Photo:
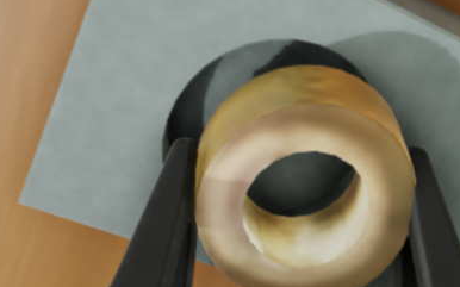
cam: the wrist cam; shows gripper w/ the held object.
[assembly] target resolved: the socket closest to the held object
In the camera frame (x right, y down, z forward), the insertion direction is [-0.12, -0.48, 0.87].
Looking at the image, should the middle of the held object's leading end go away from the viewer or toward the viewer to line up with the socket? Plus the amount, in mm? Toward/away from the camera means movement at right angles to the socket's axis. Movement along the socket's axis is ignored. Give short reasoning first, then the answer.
Leading end at [297, 166], socket at [272, 147]
Gap along the axis ≈ 3.4 mm
Pushed straight in, it lands at [296, 158]
Its miss has a component of 13.3 px away from the viewer
Scale that way ≈ 4.08 px/mm
Offset = 13.3 / 4.08 = 3.3 mm
=> Toward, 3.3 mm
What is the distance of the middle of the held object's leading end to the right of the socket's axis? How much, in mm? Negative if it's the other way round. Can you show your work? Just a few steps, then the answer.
Leading end at [297, 166], socket at [272, 147]
Gap along the axis ≈ 3.4 mm
Pushed straight in, it lands at [296, 158]
Its miss has a component of 22.8 px to the right
Scale that way ≈ 4.67 px/mm
Offset = 22.8 / 4.67 = 4.9 mm
=> 4.9
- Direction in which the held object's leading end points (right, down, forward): [-0.04, -0.49, 0.87]
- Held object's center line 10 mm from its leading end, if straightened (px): [301, 190]
